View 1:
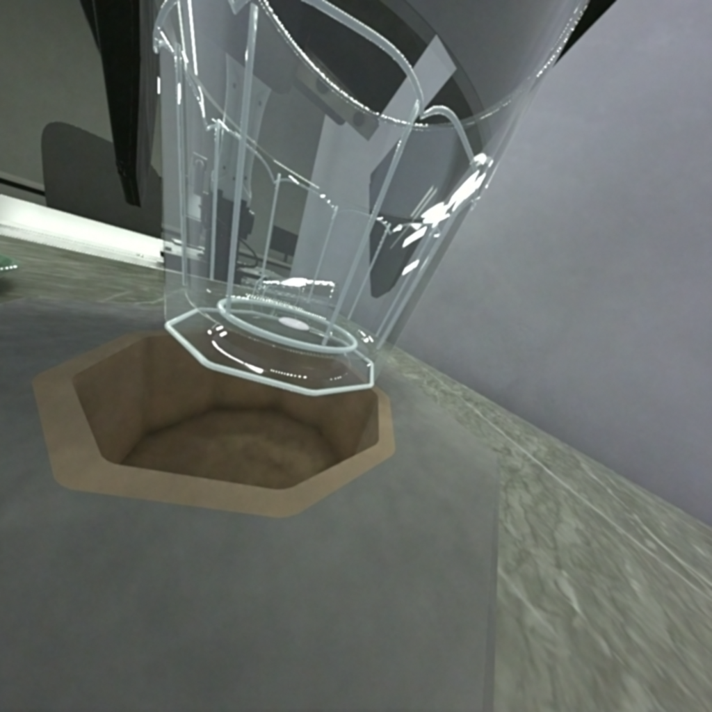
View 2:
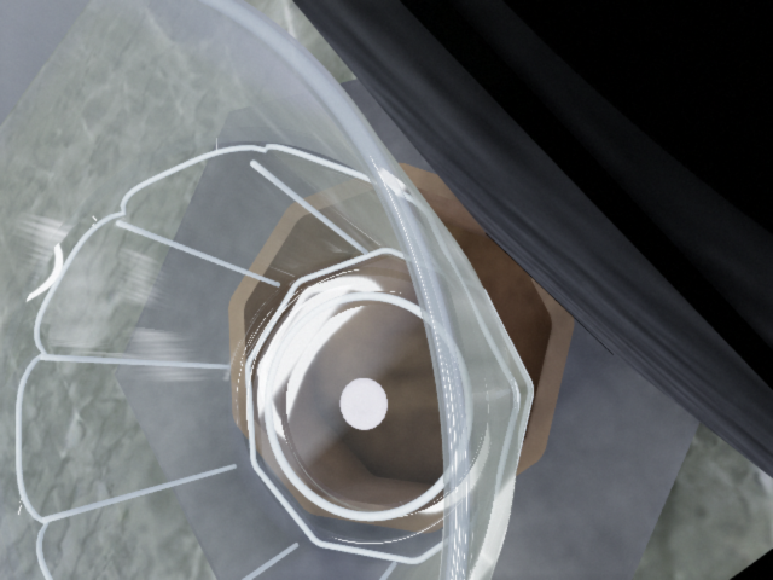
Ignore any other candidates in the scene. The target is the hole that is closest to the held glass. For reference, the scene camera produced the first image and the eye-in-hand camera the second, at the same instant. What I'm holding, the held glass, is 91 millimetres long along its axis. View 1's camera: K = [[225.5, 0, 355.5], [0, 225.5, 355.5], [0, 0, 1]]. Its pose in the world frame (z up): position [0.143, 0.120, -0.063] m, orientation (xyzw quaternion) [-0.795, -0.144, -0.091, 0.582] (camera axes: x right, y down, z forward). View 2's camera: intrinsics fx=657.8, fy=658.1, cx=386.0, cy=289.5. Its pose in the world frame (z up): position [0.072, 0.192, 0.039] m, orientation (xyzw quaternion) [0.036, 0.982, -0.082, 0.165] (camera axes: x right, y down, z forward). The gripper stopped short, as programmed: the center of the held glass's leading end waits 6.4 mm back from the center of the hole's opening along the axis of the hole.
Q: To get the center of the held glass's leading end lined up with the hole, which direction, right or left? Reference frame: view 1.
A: left
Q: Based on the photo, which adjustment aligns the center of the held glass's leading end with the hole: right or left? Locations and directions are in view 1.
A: left
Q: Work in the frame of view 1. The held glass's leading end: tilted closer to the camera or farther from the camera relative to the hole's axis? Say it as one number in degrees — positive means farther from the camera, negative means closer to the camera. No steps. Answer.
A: -1
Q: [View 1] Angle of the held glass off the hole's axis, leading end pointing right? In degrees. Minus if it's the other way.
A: -2
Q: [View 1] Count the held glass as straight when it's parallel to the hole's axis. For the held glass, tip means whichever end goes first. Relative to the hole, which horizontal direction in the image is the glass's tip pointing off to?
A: Left
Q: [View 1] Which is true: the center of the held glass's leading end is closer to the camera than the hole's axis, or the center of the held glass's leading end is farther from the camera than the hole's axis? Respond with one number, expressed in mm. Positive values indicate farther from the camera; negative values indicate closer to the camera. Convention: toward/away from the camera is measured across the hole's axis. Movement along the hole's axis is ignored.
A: 12.4
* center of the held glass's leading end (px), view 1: [288, 345]
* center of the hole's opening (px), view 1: [267, 377]
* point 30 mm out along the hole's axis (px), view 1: [289, 273]
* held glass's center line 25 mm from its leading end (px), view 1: [309, 271]
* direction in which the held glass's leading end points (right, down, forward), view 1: [-0.34, 0.90, 0.27]
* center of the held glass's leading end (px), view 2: [378, 401]
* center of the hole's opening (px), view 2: [382, 341]
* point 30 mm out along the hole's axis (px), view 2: [325, 328]
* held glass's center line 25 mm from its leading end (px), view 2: [324, 408]
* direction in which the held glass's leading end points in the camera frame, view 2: [0.35, 0.11, 0.93]
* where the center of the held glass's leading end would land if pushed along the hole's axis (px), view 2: [388, 401]
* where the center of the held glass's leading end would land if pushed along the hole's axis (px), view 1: [284, 362]
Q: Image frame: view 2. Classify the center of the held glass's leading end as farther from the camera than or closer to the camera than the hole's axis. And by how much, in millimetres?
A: 2.7 mm closer
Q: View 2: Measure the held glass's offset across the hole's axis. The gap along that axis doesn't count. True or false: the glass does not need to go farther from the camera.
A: False
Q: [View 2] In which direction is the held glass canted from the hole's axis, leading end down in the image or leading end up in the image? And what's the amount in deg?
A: 2 deg up
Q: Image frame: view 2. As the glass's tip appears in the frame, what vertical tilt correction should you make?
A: Tip tilted down
